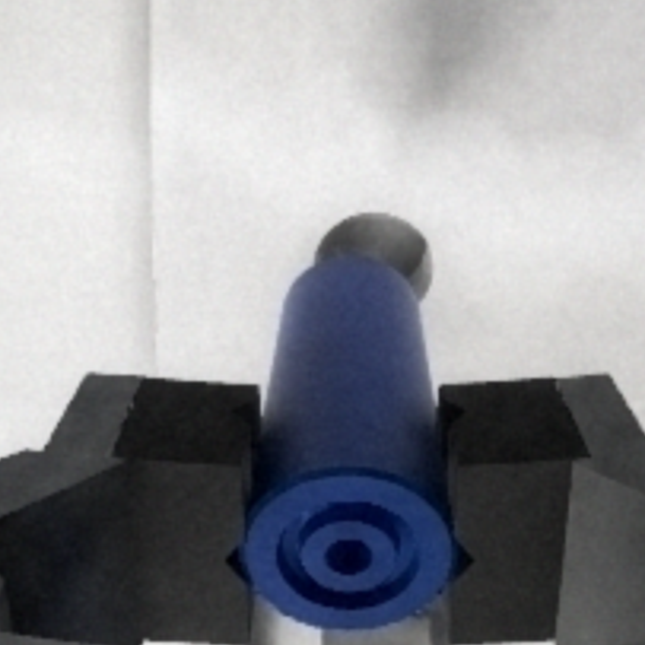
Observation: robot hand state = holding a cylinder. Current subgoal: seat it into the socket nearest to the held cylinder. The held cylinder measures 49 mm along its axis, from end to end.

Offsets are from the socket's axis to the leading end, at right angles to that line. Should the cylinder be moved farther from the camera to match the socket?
Yes

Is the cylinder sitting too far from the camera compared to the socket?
No

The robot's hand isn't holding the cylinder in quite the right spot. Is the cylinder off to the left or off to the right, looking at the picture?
It's off to the left.
